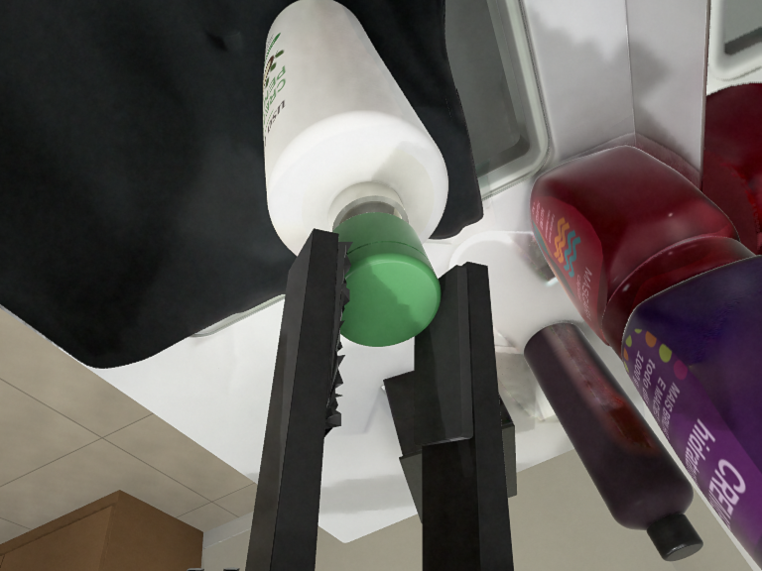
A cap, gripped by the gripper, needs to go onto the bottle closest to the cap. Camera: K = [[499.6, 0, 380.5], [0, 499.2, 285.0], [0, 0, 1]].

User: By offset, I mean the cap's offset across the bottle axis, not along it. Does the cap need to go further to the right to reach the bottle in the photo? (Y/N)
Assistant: Y

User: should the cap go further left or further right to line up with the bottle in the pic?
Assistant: further right

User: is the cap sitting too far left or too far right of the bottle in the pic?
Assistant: too far left

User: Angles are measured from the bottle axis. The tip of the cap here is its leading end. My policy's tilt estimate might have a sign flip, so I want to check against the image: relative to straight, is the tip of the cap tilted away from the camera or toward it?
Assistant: The tip is tilted away from the camera.
